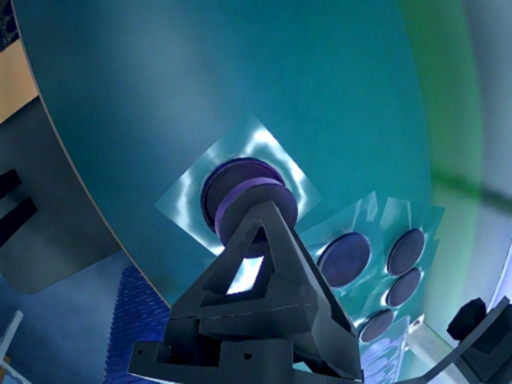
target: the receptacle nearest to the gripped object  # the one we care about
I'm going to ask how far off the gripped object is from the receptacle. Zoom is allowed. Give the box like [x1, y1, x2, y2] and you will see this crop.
[180, 140, 320, 280]
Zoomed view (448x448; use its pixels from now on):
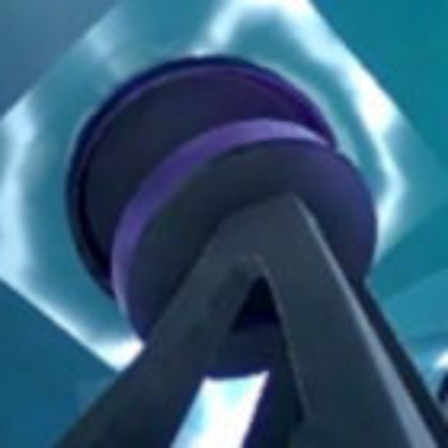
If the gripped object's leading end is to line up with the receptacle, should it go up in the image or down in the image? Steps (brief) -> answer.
Leading end at x=236, y=241, receptacle at x=212, y=204
Gap along the axis ≈ 11.3 mm
Pushed straight in, it lands at x=222, y=220
Its miss has a component of 17.6 px down in the image
Scale that way ≈ 4.24 px/mm
Offset = 17.6 / 4.24 = 4.2 mm
Final answer: up
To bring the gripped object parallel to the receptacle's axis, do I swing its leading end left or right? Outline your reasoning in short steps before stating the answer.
Leading end at x=236, y=241
10 mm back along its center line: x=257, y=264
If it were straight, that would be at x=251, y=261
The difference has a component of 7.0 px right
At about 4.91 px/mm, that's 7.0 / 4.91 = 1.4 mm
Its back end leans asin(1.4 / 10) = 8° that way, so its leading end points left
Final answer: right
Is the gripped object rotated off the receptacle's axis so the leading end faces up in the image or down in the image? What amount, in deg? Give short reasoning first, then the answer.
Leading end at x=236, y=241
10 mm back along its center line: x=257, y=264
If it were straight, that would be at x=251, y=261
The difference has a component of 4.4 px down in the image
At about 4.55 px/mm, that's 4.4 / 4.55 = 1.0 mm
Its back end leans asin(1.0 / 10) = 6° that way, so its leading end points up in the image
Final answer: up, 6°
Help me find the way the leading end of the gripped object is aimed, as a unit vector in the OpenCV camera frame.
[-0.42, -0.40, 0.82]
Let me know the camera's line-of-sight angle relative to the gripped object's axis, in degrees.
38°
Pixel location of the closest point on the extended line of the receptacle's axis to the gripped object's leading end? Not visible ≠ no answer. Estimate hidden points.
x=226, y=224
